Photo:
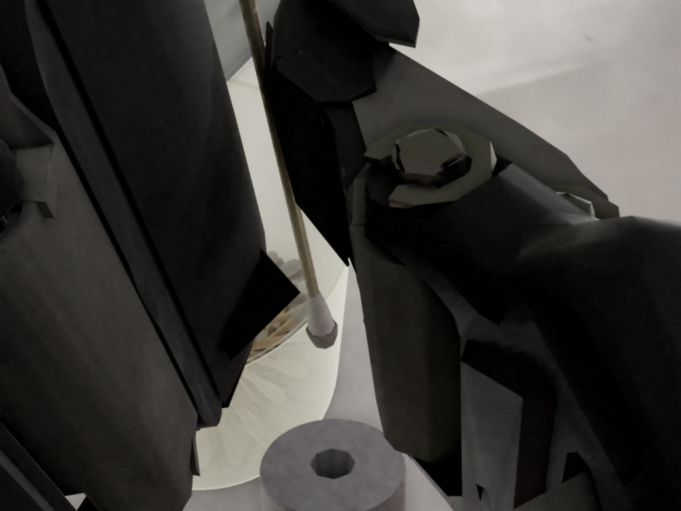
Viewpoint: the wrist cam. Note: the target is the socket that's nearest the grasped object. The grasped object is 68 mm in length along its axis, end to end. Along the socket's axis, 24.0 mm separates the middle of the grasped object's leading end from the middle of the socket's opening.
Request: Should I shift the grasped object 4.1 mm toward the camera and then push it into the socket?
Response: No. Swing the grasped object's tail end 8 degrees right and 15 degrees away from the camera, pivoting on its leading end. Then make that move, and push it straight in.
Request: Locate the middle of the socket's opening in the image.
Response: (332, 463)
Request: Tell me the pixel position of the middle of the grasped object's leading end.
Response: (325, 344)
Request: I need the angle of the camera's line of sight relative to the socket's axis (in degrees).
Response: 49 degrees
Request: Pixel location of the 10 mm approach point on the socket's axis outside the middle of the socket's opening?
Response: (331, 420)
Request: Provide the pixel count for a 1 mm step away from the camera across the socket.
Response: 3.5
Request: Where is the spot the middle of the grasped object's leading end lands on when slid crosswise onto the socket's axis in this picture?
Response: (329, 356)
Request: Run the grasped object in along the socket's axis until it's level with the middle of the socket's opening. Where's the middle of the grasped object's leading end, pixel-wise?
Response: (328, 449)
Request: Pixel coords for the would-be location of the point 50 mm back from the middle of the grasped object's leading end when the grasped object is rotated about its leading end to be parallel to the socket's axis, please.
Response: (316, 65)
